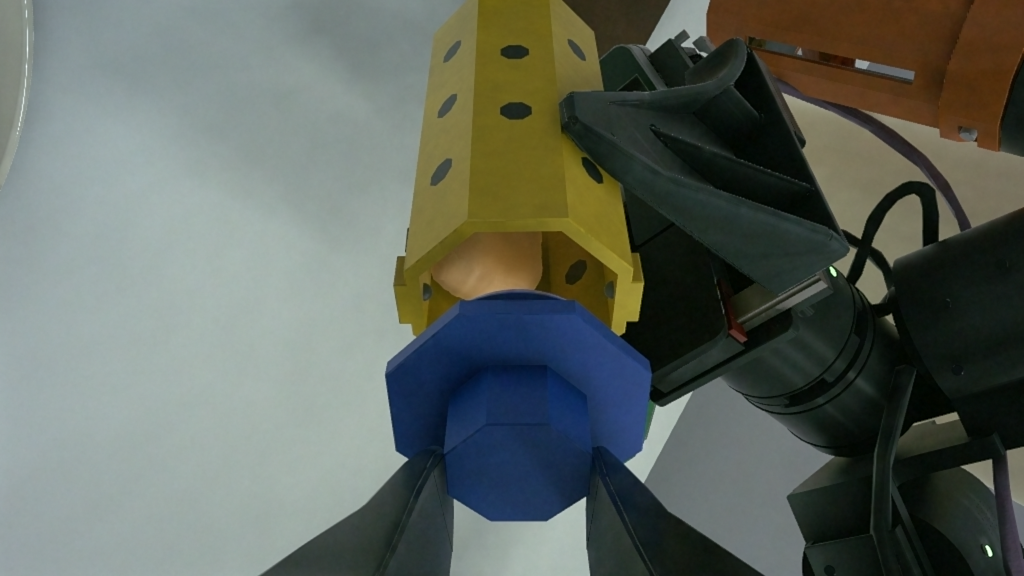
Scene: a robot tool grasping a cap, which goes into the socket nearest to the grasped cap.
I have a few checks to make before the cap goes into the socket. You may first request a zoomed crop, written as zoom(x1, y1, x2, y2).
zoom(320, 180, 710, 570)
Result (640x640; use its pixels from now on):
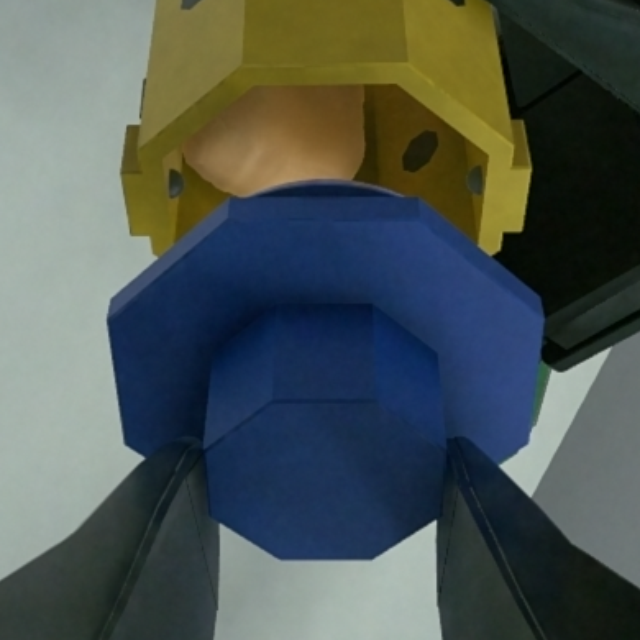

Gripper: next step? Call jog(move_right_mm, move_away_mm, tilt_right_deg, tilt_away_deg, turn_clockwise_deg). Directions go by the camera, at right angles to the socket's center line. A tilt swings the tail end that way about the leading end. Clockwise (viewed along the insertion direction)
jog(0.1, 0.2, 1, 9, 0)
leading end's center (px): [325, 295]
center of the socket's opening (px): [325, 203]
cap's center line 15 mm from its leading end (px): [325, 386]
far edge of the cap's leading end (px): [327, 403]
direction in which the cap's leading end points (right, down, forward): [0.01, -0.59, 0.81]
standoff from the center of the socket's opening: 15 mm
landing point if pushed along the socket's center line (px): [324, 202]
